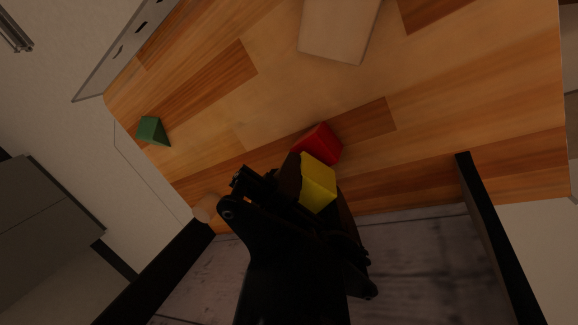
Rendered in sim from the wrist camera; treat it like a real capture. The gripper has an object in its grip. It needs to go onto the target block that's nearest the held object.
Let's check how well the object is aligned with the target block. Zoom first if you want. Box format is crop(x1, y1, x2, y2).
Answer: crop(250, 90, 370, 210)
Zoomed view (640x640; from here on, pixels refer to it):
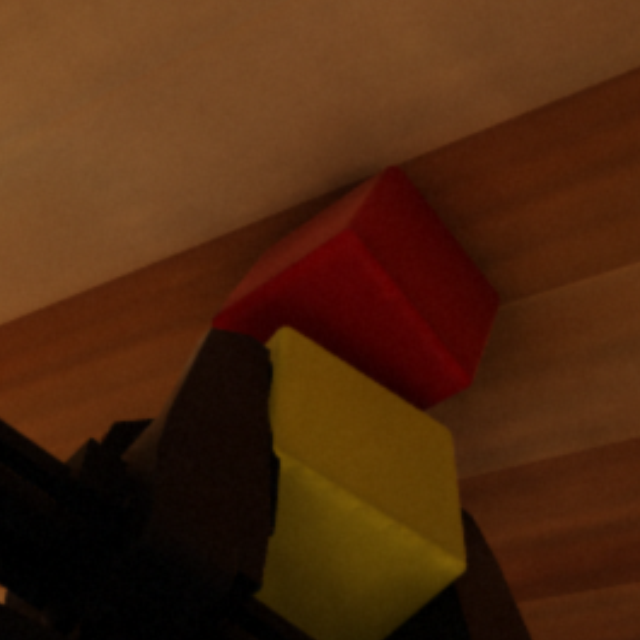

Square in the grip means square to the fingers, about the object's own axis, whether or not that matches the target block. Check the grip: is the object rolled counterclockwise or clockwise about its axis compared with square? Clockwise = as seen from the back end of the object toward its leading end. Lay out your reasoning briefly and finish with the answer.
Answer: Across its leading end, its midline runs from (222, 389) to (388, 491)
Square in the fingers, that would run from (229, 381) to (381, 497)
So it's rolled about 6° counterclockwise
=> Counterclockwise

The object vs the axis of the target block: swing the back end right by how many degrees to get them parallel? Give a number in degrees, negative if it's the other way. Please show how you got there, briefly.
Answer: Leading end at (307, 441)
20 mm back along its center line: (302, 533)
If it were straight, that would be at (263, 525)
The difference has a component of 38.2 px right
At about 7.68 px/mm, that's 38.2 / 7.68 = 5.0 mm
Its back end leans asin(5.0 / 20) = 14° that way, so its leading end points left
=> -14

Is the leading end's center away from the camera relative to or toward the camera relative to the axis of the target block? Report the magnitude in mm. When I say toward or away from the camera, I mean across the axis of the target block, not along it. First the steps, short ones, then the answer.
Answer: Leading end at (307, 441), target block at (335, 356)
Gap along the axis ≈ 12.6 mm
Pushed straight on, it lands at (330, 396)
Its miss has a component of 37.0 px away from the camera
Scale that way ≈ 5.41 px/mm
Offset = 37.0 / 5.41 = 6.8 mm
=> Away, 6.8 mm

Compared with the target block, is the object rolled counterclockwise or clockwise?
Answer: Counterclockwise
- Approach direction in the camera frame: [0.35, -0.52, 0.78]
